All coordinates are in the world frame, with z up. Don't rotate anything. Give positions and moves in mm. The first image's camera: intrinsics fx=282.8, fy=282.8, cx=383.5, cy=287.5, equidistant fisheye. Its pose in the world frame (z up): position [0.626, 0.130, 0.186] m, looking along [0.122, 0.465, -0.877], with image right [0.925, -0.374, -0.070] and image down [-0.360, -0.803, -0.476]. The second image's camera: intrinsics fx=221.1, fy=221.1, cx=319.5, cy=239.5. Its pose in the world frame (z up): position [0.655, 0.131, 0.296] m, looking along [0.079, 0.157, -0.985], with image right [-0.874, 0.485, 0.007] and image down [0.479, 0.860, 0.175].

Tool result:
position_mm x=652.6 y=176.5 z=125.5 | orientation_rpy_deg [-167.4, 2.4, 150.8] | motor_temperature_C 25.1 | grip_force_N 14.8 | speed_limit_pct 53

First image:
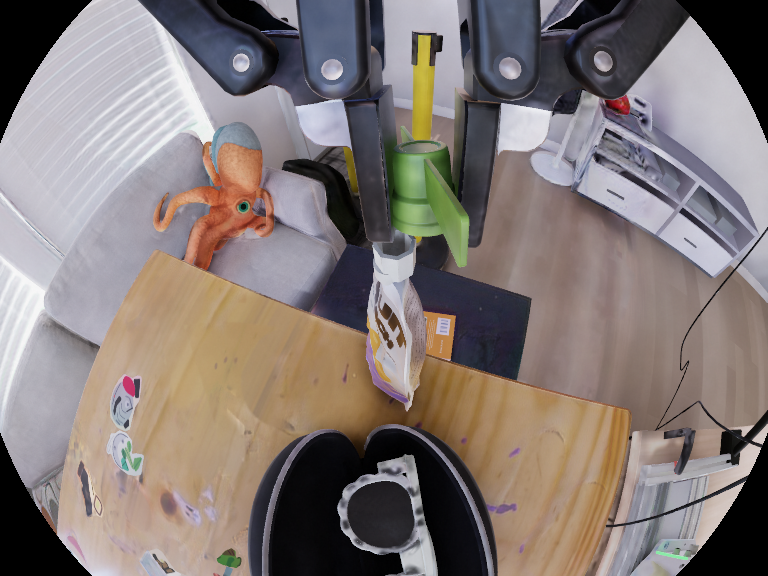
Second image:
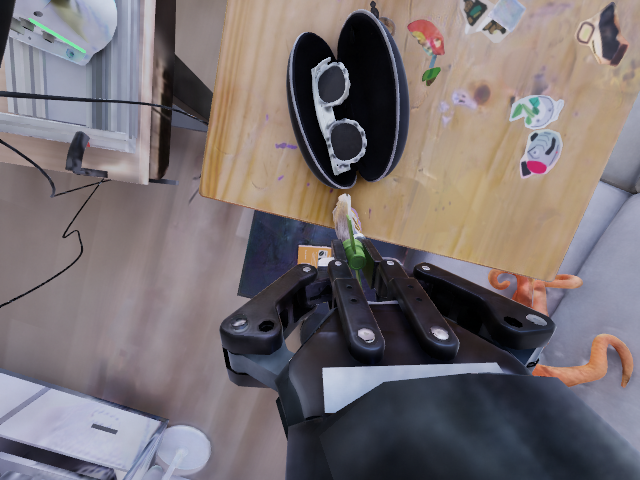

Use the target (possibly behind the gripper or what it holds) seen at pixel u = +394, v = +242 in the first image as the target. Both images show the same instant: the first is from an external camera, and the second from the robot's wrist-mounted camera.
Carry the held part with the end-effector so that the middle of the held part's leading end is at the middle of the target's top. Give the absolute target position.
x=644.0 y=178.4 z=117.7
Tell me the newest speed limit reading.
53%
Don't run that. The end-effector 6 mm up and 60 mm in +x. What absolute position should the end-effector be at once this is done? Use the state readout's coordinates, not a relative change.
x=712.6 y=176.5 z=131.5
